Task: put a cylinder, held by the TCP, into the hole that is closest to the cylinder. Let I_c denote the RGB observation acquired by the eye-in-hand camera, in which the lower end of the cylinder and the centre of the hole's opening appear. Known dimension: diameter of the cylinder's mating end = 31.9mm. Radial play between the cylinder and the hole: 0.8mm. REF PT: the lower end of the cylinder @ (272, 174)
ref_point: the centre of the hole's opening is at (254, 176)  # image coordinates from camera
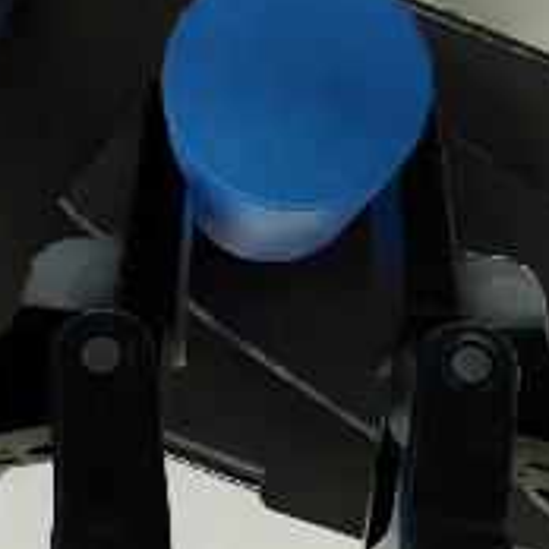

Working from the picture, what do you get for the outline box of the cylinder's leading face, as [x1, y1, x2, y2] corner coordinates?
[182, 89, 362, 262]

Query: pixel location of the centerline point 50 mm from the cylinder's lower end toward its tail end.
(292, 104)

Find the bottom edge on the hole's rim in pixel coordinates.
(255, 268)

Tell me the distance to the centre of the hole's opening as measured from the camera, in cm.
17.4 cm

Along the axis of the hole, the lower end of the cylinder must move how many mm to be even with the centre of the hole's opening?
Can't tell exactly when looking along the axis: roughly 0 to 17 mm. A side view would help.

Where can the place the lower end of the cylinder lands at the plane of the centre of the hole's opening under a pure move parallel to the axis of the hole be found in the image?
(267, 179)

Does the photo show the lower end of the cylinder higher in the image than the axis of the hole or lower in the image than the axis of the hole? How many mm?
Lower, 1 mm

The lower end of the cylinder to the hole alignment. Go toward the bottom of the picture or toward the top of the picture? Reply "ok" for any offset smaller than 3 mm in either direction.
ok

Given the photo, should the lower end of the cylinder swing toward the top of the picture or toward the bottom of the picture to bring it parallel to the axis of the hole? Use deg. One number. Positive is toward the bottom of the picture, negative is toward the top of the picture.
-1.7

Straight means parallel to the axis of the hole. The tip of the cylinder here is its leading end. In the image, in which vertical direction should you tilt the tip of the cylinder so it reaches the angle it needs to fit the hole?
Up

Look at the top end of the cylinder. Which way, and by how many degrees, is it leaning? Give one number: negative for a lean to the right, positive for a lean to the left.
+5.0°

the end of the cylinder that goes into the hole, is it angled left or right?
right

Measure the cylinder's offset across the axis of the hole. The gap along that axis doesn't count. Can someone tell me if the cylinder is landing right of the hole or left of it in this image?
It's landing right of it.

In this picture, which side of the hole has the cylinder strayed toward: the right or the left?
It has strayed toward the right.
